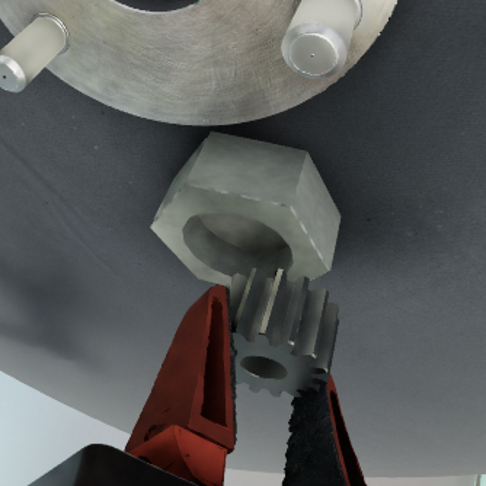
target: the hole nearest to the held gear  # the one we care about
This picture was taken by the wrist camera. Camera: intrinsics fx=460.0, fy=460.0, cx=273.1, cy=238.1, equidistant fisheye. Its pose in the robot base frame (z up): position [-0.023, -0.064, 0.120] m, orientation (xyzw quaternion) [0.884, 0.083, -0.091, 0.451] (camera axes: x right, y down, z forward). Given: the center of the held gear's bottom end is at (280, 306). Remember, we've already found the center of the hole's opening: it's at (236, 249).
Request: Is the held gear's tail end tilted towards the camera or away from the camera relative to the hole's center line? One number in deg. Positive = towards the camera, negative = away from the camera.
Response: 7
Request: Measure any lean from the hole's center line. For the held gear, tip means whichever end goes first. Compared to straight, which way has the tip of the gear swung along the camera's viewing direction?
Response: Away from the camera
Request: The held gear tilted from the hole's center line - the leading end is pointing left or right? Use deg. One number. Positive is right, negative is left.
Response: 1
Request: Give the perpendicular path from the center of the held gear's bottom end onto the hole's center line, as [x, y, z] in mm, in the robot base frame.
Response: [-21.4, 1.6, 0.0]
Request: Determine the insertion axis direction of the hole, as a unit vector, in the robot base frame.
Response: [0.00, 0.00, -1.00]
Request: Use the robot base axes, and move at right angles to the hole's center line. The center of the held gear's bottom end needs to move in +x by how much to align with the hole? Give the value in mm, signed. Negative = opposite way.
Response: -21.4
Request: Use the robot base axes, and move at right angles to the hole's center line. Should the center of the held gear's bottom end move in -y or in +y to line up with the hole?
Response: +y
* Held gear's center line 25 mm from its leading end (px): (263, 367)
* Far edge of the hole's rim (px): (231, 276)
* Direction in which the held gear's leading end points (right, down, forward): [0.23, -0.70, 0.67]
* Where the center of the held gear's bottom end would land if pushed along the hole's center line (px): (291, 264)
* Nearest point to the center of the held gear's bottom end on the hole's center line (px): (222, 290)
